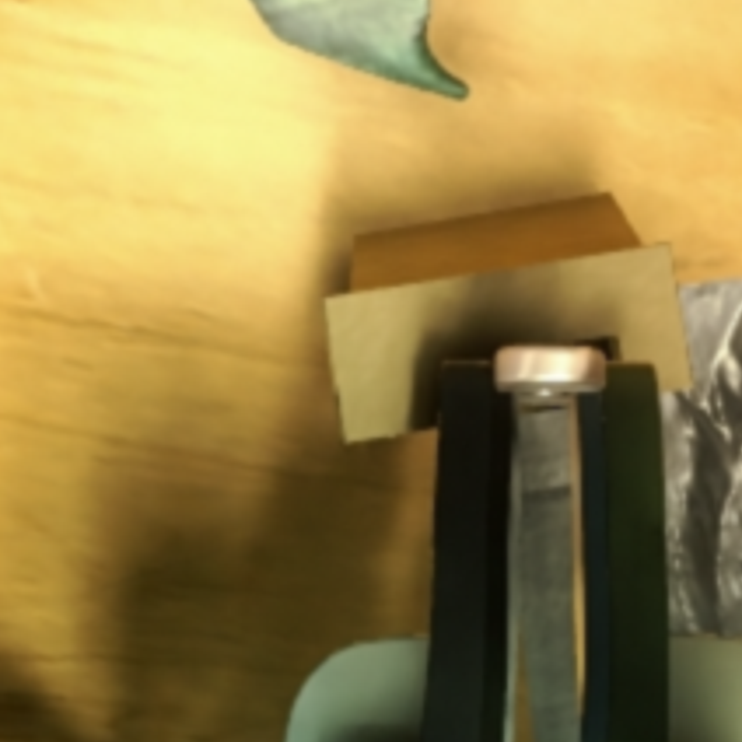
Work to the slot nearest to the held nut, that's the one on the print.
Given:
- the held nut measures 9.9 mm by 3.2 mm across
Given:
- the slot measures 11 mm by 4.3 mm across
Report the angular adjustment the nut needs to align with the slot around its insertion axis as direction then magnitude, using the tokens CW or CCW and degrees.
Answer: CCW 10
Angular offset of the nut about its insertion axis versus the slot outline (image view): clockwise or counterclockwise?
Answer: clockwise
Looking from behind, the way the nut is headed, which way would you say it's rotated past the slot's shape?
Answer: Clockwise.
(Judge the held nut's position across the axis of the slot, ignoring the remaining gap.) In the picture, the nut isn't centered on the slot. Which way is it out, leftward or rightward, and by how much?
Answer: Leftward, 3.0 mm
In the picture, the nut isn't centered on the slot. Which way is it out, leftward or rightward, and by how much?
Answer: Leftward, 3.0 mm
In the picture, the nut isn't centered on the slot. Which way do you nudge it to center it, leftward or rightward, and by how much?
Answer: Rightward, 3.0 mm
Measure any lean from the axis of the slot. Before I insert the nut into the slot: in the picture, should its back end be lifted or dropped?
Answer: Dropped
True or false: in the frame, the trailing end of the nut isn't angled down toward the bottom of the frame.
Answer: True
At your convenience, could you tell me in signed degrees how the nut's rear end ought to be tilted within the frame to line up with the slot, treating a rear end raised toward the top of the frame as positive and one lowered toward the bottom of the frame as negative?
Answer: -10°
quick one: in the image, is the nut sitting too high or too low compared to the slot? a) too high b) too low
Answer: b
